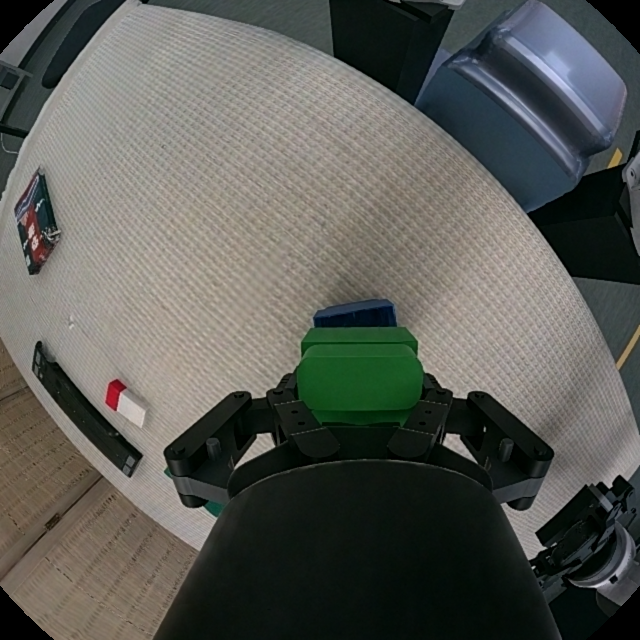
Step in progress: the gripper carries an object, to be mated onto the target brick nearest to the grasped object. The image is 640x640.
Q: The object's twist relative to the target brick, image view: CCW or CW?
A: CW
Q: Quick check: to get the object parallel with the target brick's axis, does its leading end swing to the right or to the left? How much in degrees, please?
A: left, 1.3°
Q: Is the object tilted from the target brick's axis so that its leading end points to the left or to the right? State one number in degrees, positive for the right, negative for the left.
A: 1.3
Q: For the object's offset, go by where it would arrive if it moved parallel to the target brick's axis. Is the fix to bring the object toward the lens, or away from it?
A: Toward the lens, 6.0 mm.
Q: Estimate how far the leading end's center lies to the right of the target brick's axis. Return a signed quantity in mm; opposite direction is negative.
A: -3.5
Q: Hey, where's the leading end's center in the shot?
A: (357, 372)
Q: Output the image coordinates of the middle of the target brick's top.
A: (359, 349)
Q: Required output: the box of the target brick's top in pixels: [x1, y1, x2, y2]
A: [312, 303, 402, 391]
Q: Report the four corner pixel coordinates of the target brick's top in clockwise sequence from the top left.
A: (312, 317), (393, 303), (402, 380), (326, 391)
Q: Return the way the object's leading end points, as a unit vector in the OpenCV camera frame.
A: [0.11, -0.19, 0.98]
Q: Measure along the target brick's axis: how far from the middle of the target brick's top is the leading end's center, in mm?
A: Hard to tell from this far: roughly 17 to 40 mm. A closer look would help.
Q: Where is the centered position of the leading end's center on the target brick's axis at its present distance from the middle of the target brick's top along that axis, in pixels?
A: (361, 363)
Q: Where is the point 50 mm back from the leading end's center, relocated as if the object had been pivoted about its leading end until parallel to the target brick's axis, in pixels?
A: (361, 407)
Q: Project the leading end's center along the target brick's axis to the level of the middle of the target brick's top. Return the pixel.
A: (356, 357)
